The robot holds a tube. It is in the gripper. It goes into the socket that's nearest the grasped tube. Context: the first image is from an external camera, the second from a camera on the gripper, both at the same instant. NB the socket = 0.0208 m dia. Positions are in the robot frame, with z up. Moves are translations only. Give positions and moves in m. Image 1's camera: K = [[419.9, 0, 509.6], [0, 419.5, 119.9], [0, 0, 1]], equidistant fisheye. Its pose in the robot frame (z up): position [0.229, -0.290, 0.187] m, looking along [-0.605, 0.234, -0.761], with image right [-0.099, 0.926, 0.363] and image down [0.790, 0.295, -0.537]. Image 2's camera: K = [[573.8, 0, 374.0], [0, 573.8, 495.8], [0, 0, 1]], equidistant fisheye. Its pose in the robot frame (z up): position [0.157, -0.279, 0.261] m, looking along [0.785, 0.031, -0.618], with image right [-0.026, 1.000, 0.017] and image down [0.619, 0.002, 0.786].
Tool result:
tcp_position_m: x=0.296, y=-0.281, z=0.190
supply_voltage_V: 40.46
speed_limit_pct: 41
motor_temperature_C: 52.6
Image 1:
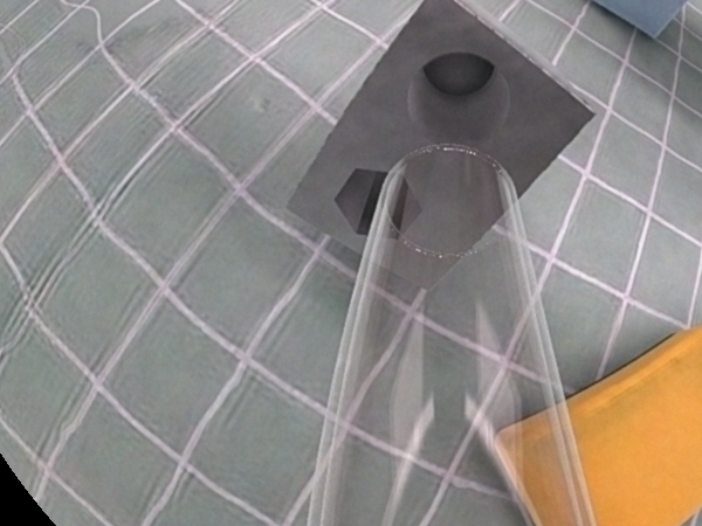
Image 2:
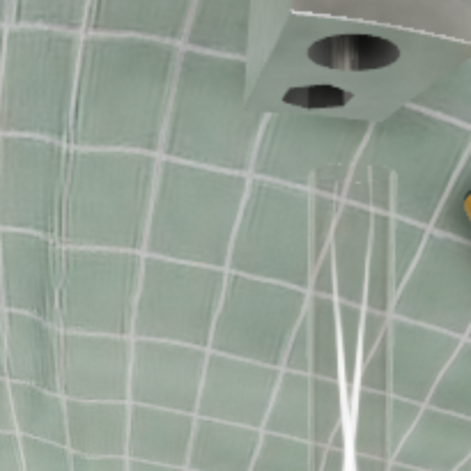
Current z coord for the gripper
0.190

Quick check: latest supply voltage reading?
40.46 V
